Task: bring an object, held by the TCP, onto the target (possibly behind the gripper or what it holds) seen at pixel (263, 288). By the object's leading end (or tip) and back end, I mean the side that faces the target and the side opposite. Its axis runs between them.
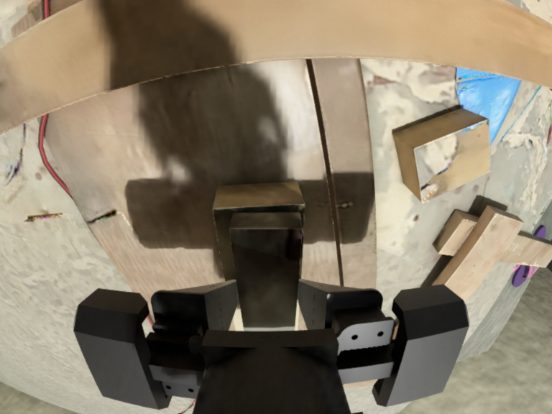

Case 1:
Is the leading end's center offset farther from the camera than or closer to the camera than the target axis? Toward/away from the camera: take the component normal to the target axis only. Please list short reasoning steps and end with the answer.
Leading end at (268, 275), target at (263, 288)
Gap along the axis ≈ 3.8 mm
Pushed straight on, it lands at (267, 271)
Its miss has a component of 16.2 px closer to the camera
Scale that way ≈ 0.9 px/mm
Offset = 16.2 / 0.9 = 18.0 mm
Answer: Closer
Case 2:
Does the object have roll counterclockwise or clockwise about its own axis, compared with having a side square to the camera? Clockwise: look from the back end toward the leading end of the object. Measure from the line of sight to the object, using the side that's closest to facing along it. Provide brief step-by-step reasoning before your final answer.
Across its leading end, its midline runs from (239, 274) to (296, 274)
Square to the camera, that would run from (239, 273) to (296, 275)
So it's rolled about 2° counterclockwise
Answer: Counterclockwise
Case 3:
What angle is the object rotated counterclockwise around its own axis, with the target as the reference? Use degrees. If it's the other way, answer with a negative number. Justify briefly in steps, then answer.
Across its leading end, its midline runs from (239, 274) to (296, 274)
Matched to the target, that would run from (239, 275) to (296, 274)
So it's rolled about 1° clockwise
Answer: -1
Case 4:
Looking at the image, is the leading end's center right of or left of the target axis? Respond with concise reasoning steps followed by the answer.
Leading end at (268, 275), target at (263, 288)
Gap along the axis ≈ 3.8 mm
Pushed straight on, it lands at (267, 271)
Its miss has a component of 5.3 px right
Scale that way ≈ 1.3 px/mm
Offset = 5.3 / 1.3 = 4.1 mm
Answer: Right
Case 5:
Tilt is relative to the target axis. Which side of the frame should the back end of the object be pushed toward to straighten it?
Right
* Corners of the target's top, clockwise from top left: (211, 208), (306, 203), (297, 335), (237, 339)
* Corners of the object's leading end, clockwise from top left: (232, 211), (300, 211), (293, 318), (245, 318)
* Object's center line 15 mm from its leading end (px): (267, 290)
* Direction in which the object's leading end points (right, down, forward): [0.00, -0.51, 0.86]
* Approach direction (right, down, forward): [-0.08, -0.50, 0.86]
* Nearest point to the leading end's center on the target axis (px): (263, 291)
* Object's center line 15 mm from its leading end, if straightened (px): (269, 289)
